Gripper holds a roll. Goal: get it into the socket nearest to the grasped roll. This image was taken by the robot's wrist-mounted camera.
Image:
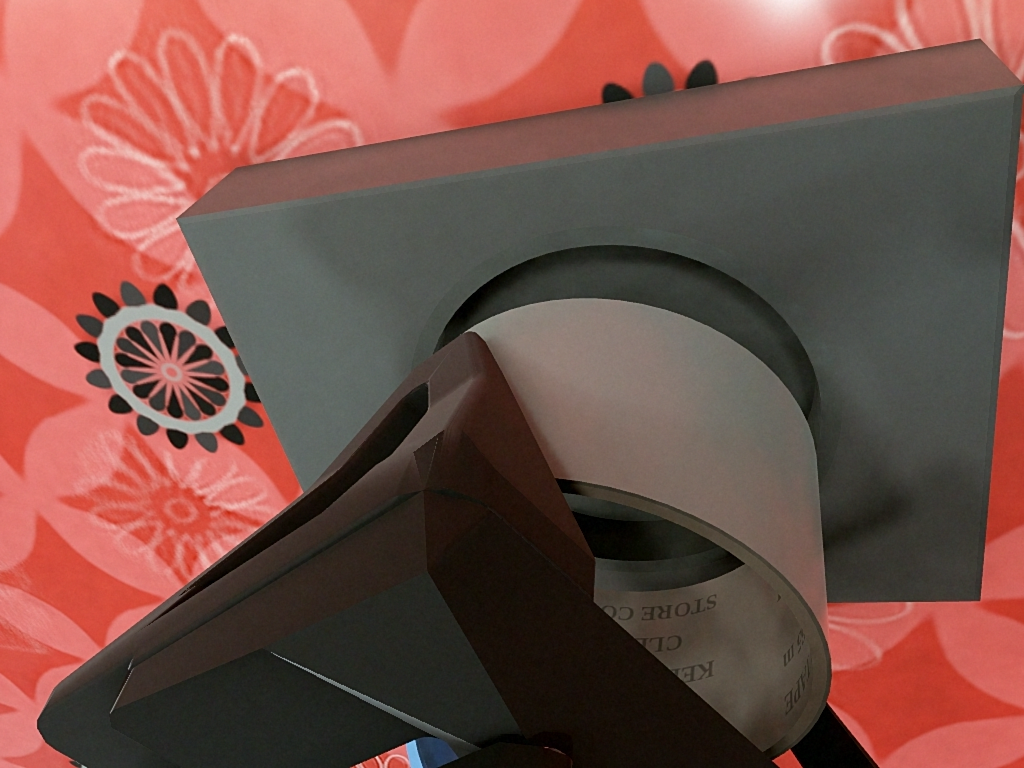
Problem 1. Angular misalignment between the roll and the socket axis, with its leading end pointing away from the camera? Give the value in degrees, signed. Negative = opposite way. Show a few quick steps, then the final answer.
If it were straight, the roll would be seen about 41° from end-on
It's seen about 45° from end-on
Its back end leans 45 - 41 = 4° further from the camera, so its leading end points nearer to the camera
=> -4

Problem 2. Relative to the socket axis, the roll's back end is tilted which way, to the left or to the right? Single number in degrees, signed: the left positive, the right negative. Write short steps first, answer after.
Leading end at [603, 469]
20 mm back along its center line: [589, 542]
If it were straight, that would be at [592, 538]
The difference has a component of 2.7 px to the left
At about 5.4 px/mm, that's 2.7 / 5.4 = 0.5 mm
Its back end leans asin(0.5 / 20) = 1° that way, so its leading end points to the right
=> 1

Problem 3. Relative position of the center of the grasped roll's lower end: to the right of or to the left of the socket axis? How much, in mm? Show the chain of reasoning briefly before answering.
Leading end at [603, 469], socket at [615, 422]
Gap along the axis ≈ 17.8 mm
Pushed straight in, it lands at [611, 416]
Its miss has a component of 5.0 px to the left
Scale that way ≈ 4.56 px/mm
Offset = 5.0 / 4.56 = 1.1 mm
=> Left, 1.1 mm

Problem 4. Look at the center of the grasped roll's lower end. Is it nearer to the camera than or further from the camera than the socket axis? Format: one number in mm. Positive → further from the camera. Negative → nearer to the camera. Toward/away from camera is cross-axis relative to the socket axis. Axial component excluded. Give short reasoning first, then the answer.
Leading end at [603, 469], socket at [615, 422]
Gap along the axis ≈ 17.8 mm
Pushed straight in, it lands at [611, 416]
Its miss has a component of 4.9 px nearer to the camera
Scale that way ≈ 3.59 px/mm
Offset = 4.9 / 3.59 = 1.4 mm
=> -1.4

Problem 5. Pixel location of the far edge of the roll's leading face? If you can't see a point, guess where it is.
[584, 593]

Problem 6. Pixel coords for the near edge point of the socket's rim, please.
[643, 246]

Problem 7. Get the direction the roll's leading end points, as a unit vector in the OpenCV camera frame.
[0.21, -0.62, 0.76]

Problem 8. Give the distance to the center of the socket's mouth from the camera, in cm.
19.6 cm

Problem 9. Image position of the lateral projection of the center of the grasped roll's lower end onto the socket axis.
[607, 474]
